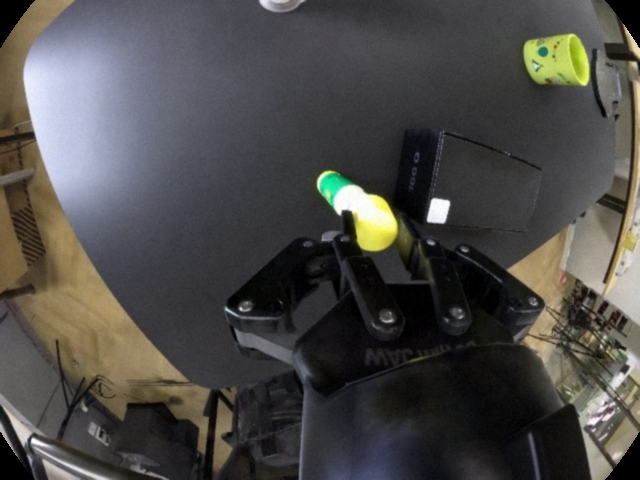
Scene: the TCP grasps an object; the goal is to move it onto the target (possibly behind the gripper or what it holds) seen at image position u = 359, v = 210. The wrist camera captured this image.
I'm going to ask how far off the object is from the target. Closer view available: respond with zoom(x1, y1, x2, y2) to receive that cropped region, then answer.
zoom(320, 150, 420, 250)
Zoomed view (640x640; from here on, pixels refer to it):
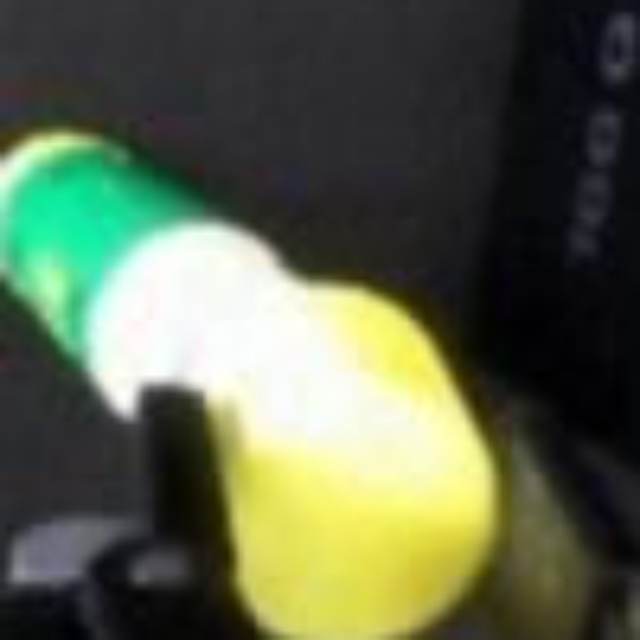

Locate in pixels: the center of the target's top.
(255, 386)

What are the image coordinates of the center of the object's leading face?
(317, 409)

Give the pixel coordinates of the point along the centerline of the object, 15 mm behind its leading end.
(336, 465)

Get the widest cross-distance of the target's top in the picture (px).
205

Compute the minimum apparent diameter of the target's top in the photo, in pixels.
186

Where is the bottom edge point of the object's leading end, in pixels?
(306, 527)

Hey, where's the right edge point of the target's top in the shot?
(352, 382)

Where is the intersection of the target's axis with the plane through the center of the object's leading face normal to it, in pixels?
(277, 406)

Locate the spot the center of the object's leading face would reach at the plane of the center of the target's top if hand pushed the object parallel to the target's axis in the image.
(293, 389)

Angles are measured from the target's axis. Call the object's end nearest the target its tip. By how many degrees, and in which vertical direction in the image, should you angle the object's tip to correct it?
6° down

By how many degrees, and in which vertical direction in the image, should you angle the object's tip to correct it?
6° down
